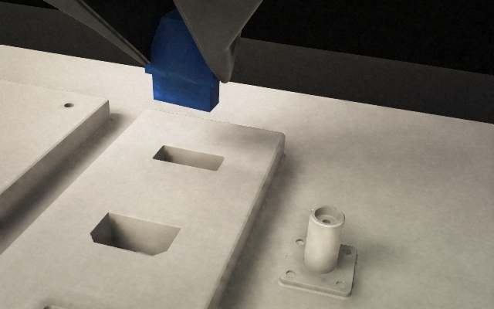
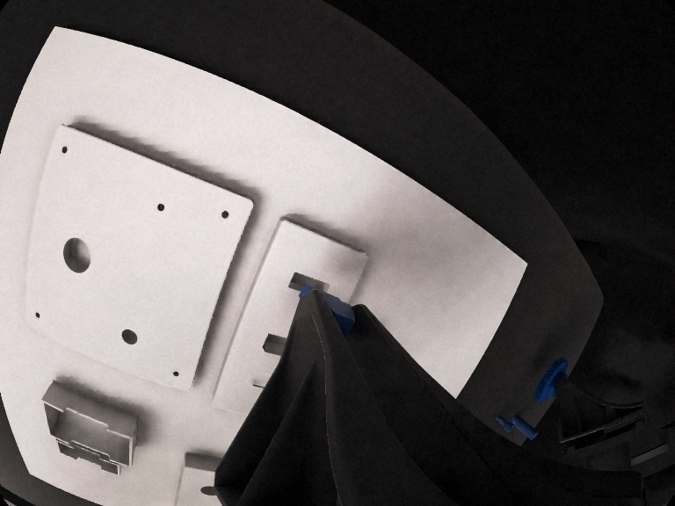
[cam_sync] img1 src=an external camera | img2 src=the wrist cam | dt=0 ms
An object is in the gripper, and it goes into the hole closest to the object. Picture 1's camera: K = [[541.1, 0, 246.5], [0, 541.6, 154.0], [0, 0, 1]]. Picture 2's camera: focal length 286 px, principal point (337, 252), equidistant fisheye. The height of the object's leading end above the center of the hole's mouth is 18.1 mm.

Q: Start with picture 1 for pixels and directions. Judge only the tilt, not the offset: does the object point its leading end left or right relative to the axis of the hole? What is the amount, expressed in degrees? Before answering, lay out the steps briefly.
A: Leading end at (186, 101)
20 mm back along its center line: (185, 34)
If it were straight, that would be at (185, 33)
The difference has a component of 0.1 px right
At about 3.77 px/mm, that's 0.1 / 3.77 = 0.0 mm
Its tail end leans asin(0.0 / 20) = 0° that way
Final answer: 0 deg
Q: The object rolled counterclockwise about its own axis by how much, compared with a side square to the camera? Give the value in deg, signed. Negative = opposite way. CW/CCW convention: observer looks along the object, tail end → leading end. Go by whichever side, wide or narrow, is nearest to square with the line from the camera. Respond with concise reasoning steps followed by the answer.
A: Across its leading end, its midline runs from (158, 94) to (214, 107)
Square to the camera, that would run from (155, 101) to (217, 101)
So it's rolled about 26° clockwise
Final answer: -26
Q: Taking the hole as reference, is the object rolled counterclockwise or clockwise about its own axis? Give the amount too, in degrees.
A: Clockwise, 5 deg
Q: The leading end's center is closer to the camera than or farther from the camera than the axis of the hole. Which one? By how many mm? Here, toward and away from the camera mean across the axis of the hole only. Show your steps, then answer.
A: Picture 1: leading end at (186, 101), hole at (189, 157)
Picture 2: leading end at (319, 297), hole at (309, 285)
Let g be the gap along the axis, d the offset away from picture 1's camera, and s the offset to the right in picture 1
s ≈ -0.6 mm
In picture 1 it looks 16.1 mm out along the axis: 0.84 g + 0.54 d = 16.1
In picture 2 it looks 6.3 mm out along the axis: 0.43 g - 0.73 d + 0.53 s = 6.3
Solving: g = 18.1 mm, d = 1.6 mm
Final answer: Farther, 1.6 mm
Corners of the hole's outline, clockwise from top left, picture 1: (163, 144), (225, 156), (217, 171), (151, 158)
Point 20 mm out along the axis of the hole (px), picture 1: (188, 97)
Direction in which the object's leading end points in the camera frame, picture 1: [-0.05, 0.83, 0.56]
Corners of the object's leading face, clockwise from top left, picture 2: (305, 283), (338, 297), (331, 309), (298, 296)
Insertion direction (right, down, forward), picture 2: [-0.34, -0.25, 0.91]
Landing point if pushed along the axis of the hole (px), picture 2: (308, 282)
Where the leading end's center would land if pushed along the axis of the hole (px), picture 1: (186, 154)
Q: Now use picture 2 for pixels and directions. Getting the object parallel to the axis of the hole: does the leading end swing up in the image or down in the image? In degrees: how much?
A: Down, 2 deg
